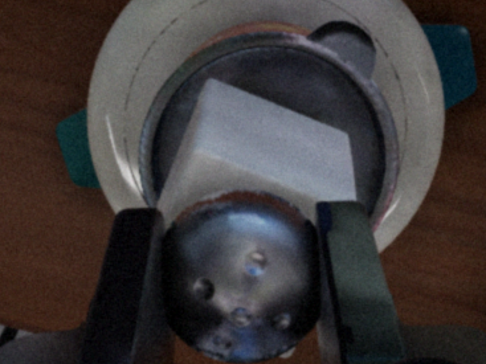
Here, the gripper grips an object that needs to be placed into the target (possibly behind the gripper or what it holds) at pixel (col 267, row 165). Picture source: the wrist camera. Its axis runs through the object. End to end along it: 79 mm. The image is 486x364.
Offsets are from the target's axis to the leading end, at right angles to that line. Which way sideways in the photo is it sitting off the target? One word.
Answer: left

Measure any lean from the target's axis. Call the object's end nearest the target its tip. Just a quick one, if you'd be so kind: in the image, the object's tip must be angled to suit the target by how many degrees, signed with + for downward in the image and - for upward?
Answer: -2°

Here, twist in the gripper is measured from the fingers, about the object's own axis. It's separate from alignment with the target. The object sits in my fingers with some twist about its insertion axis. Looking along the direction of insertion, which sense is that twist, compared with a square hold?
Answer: Clockwise

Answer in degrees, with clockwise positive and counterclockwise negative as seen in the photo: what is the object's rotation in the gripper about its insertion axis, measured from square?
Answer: +25°
